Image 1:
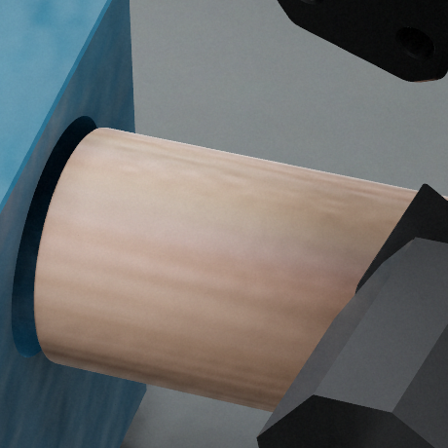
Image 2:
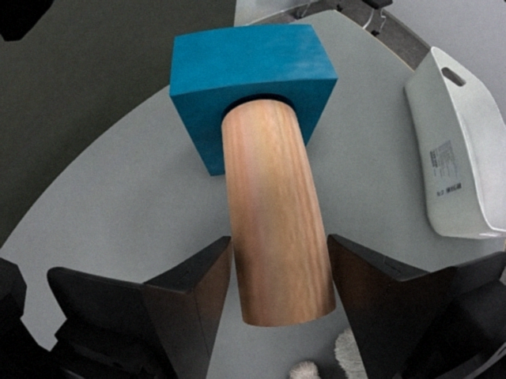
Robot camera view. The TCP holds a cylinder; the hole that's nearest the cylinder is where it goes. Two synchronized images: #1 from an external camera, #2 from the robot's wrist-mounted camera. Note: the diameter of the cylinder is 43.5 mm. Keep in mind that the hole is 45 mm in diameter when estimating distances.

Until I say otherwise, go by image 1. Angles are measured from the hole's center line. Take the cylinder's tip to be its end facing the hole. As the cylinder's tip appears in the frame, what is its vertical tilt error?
Tip tilted down
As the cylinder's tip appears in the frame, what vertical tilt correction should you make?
Tip tilted up
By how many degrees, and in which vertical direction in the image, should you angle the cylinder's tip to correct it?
2° up
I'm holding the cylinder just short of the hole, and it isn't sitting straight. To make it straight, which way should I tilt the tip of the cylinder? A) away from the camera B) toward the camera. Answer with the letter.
B
